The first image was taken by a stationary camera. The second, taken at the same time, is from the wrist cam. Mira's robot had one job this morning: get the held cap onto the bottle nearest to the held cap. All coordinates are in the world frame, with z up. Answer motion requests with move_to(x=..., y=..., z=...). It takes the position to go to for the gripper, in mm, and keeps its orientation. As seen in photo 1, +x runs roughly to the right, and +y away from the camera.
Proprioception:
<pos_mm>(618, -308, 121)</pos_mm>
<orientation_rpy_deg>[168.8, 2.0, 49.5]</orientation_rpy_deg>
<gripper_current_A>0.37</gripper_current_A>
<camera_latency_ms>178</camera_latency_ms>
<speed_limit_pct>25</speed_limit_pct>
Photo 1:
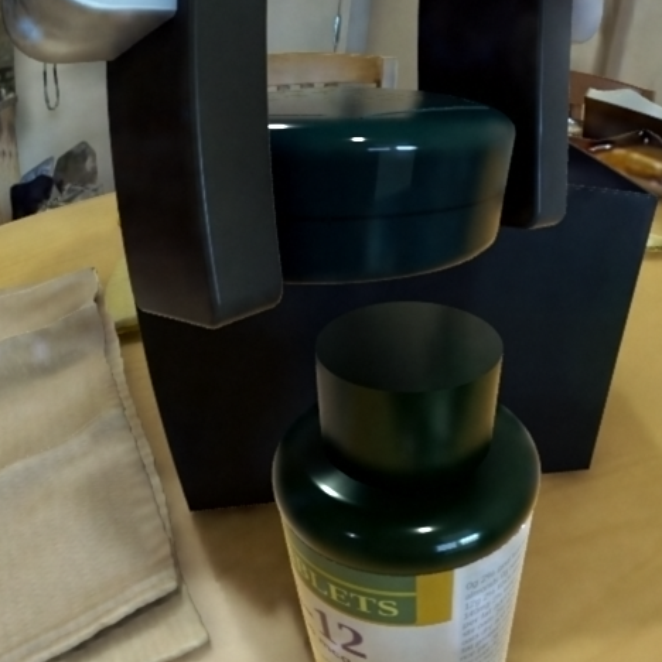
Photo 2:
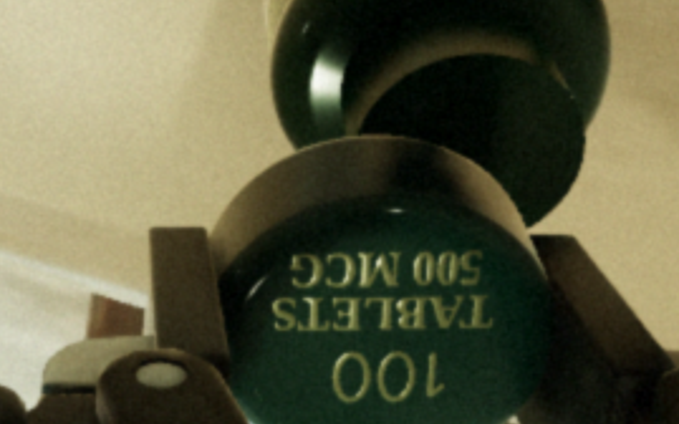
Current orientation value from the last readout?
[168.8, 2.0, 49.5]
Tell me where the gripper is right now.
(618, -308, 121)
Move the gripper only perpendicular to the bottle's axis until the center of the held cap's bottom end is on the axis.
move_to(x=626, y=-294, z=121)
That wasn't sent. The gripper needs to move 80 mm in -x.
move_to(x=538, y=-308, z=121)
